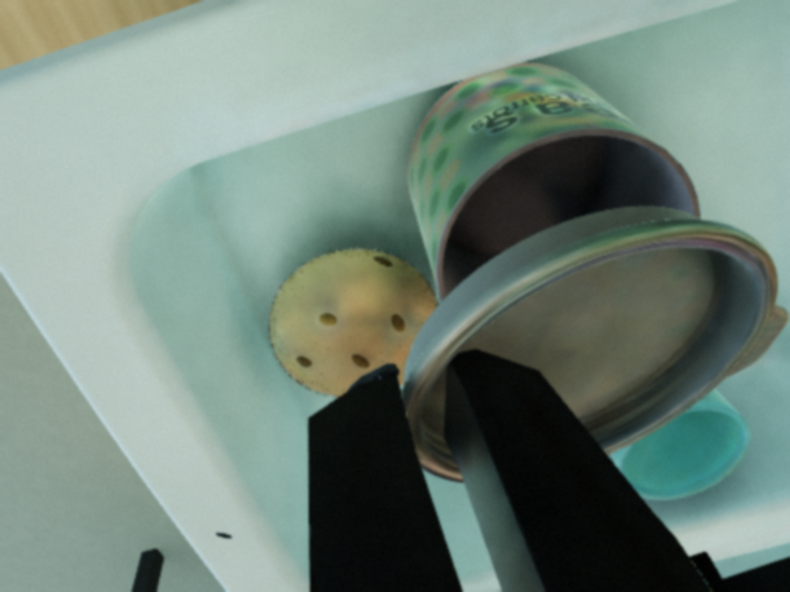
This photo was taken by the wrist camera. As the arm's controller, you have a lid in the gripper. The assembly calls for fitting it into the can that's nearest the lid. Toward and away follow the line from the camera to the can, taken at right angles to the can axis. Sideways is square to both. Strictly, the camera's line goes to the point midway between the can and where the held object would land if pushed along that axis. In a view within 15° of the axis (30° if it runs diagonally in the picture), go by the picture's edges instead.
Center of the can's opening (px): (568, 258)
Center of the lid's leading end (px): (565, 339)
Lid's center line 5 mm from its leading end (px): (578, 361)
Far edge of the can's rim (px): (614, 340)
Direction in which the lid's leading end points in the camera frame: [-0.27, -0.71, 0.65]
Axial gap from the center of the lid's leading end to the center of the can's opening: 41 mm
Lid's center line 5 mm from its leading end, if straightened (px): (574, 357)
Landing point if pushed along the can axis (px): (507, 230)

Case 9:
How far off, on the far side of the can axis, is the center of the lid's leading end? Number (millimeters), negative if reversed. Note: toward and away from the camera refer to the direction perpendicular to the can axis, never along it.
-15

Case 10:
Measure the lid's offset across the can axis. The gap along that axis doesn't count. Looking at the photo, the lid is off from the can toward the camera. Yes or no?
Yes

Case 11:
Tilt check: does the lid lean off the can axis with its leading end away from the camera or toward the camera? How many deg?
Toward, 17°

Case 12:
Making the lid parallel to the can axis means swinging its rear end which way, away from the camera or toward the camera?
Toward
